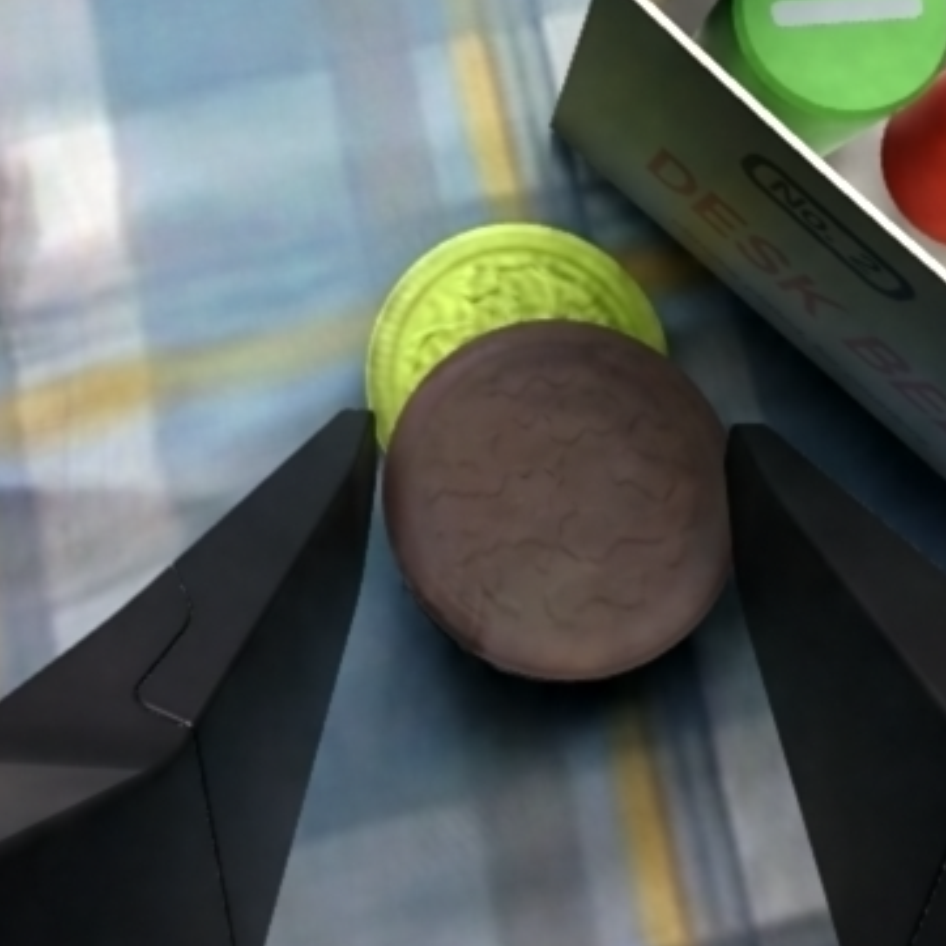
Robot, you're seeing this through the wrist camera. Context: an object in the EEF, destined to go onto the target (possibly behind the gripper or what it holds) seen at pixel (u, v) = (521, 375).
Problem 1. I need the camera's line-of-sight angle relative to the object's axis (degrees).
15
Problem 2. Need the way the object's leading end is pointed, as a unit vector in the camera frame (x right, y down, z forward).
[0.01, 0.51, 0.86]
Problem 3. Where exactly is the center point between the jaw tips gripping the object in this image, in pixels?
[542, 449]
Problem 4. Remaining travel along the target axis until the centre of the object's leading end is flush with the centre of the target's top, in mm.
Unclear when looking along the axis: probably 7 to 21 mm. A look from the side would help.
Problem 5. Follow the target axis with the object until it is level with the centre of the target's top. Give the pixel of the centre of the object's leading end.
[550, 483]
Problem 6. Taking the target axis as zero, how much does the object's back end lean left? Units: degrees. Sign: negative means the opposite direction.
2
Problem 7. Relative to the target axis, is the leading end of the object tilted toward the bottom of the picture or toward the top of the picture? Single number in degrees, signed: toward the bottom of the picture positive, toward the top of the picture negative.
22
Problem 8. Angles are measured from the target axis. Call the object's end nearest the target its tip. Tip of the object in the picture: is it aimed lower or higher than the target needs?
lower
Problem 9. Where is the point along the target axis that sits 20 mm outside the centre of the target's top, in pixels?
[531, 375]
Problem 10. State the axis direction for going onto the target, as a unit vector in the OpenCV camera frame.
[-0.02, 0.15, 0.99]
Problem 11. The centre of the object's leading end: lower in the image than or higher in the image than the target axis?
Lower
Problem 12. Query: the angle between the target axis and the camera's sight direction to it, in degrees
4
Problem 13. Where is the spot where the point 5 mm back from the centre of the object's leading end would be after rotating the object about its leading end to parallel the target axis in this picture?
[562, 498]
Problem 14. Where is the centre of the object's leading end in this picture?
[558, 493]
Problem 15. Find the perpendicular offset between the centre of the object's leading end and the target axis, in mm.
15.7
